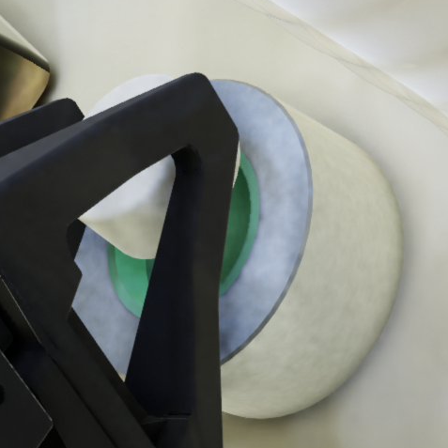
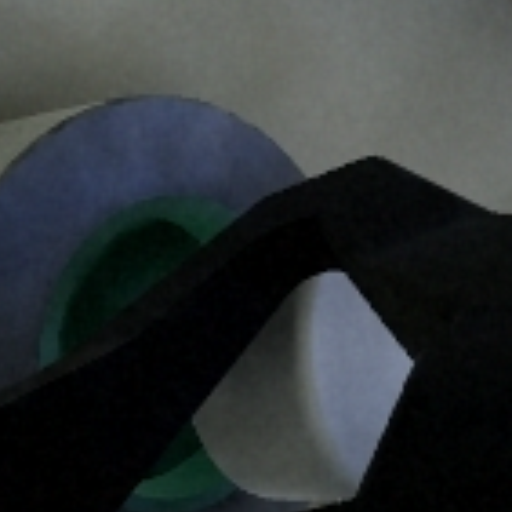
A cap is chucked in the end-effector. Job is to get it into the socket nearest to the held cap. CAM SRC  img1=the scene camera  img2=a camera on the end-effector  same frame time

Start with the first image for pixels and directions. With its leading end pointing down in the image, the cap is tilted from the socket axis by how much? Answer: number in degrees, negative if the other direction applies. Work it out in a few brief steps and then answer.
Leading end at (173, 184)
10 mm back along its center line: (138, 157)
If it were straight, that would be at (137, 167)
The difference has a component of 9.4 px up in the image
At about 5.63 px/mm, that's 9.4 / 5.63 = 1.7 mm
Its back end leans asin(1.7 / 10) = 10° that way, so its leading end points down in the image
Final answer: +10
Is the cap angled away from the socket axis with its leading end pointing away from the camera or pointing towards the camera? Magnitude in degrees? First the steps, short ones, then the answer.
If it were straight, the cap would be seen about 46° from end-on
It's seen about 52° from end-on
Its back end leans 52 - 46 = 6° away from the camera, so its leading end points towards the camera
Final answer: Towards, 6°
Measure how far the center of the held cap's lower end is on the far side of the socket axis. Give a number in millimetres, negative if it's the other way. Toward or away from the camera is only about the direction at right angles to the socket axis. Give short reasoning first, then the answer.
The first image: leading end at (173, 184), socket at (180, 227)
The second image: leading end at (277, 362), socket at (183, 357)
Let g be the gap along the axis, d the offset away from the first image's camera, and s the offset downward in the first image
s ≈ -6.5 mm
In the first image it looks 4.4 mm out along the axis: 0.7 g + 0.71 d + 0.01 s = 4.4
In the second image it looks 10.4 mm out along the axis: 0.62 g - 0.33 d - 0.71 s = 10.4
Solving: g = 8.3 mm, d = -1.9 mm
Final answer: -1.9
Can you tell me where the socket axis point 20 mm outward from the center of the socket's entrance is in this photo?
(108, 194)
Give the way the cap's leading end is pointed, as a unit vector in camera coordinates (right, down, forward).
[0.60, 0.49, 0.63]
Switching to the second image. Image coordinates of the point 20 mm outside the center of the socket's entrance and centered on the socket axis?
(310, 375)
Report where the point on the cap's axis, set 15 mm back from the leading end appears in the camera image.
(392, 352)
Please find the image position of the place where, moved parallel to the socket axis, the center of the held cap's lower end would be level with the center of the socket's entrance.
(228, 355)
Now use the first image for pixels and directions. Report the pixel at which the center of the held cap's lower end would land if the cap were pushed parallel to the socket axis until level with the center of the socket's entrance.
(202, 198)
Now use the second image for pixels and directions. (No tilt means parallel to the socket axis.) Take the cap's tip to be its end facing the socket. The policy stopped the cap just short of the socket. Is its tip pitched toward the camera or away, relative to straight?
Its tip is pitched toward the camera.
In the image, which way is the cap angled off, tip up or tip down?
Tip down
